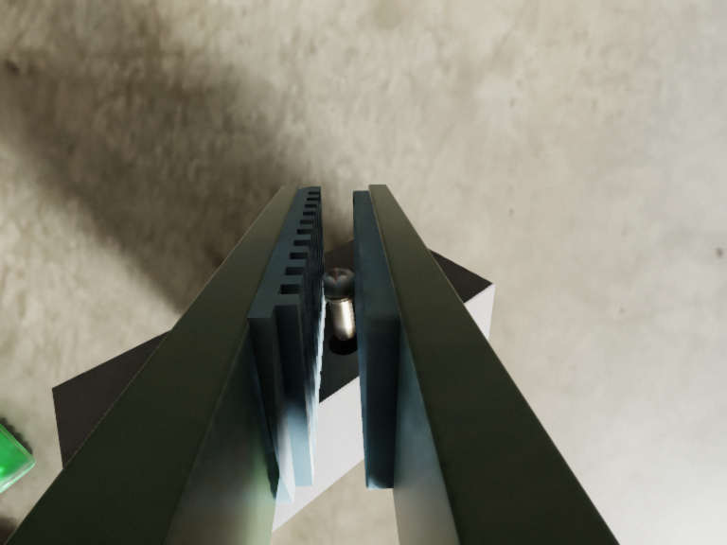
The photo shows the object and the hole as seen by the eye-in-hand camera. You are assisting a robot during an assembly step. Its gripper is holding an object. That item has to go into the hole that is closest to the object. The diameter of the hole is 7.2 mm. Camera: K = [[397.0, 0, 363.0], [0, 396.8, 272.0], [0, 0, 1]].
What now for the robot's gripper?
Move the object 0.20 cm towards the camera. Then push it straight in.
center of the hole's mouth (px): (344, 342)
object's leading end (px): (345, 333)
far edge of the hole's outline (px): (342, 330)
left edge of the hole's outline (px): (328, 345)
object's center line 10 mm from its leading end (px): (339, 298)
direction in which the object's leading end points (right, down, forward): [0.09, 0.80, 0.59]

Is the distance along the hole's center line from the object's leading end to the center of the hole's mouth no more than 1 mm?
yes
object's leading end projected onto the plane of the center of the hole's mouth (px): (346, 335)
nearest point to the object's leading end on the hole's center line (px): (344, 340)
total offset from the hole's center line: 0.21 cm
